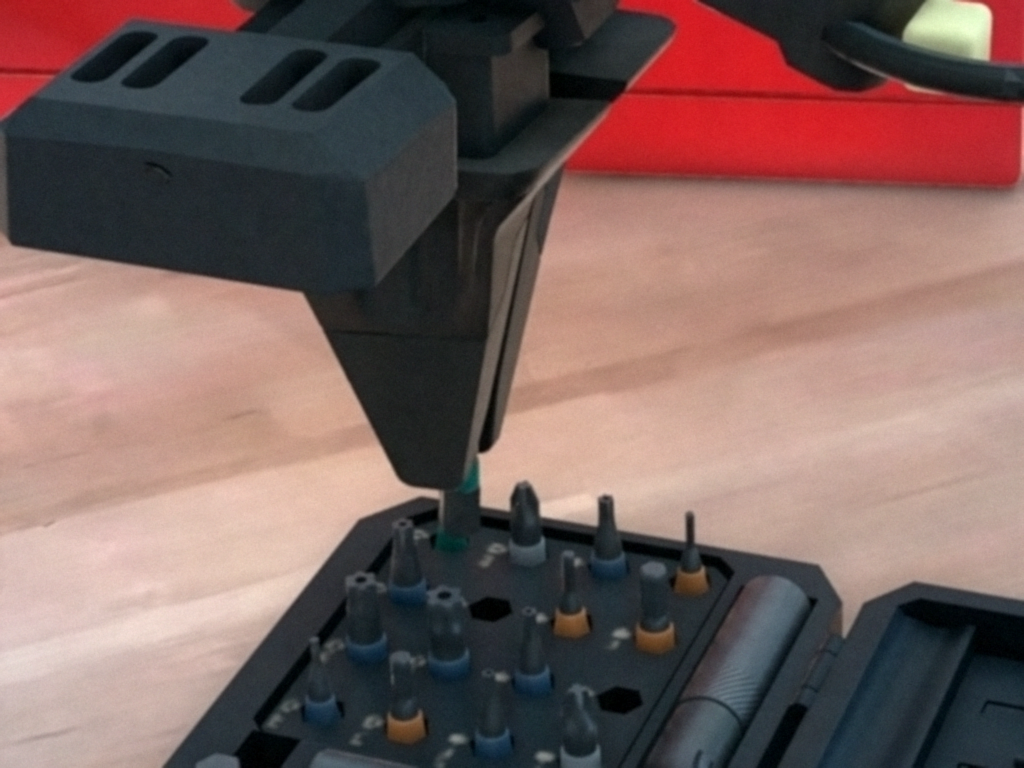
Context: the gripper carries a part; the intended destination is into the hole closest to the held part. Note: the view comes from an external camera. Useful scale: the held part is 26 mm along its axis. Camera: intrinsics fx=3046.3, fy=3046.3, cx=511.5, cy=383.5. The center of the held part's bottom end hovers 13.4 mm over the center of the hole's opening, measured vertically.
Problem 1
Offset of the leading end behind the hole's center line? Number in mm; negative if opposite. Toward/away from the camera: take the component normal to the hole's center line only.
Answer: 4.8
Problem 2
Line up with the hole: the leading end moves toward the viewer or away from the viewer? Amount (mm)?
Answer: 4.8 mm toward
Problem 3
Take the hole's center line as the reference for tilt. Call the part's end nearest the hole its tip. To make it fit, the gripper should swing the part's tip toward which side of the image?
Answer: Right
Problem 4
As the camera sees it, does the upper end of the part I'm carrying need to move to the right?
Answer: No
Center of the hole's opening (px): (490, 609)
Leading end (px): (460, 529)
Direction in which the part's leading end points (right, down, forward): [-0.02, 0.86, 0.51]
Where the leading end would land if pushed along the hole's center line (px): (464, 595)
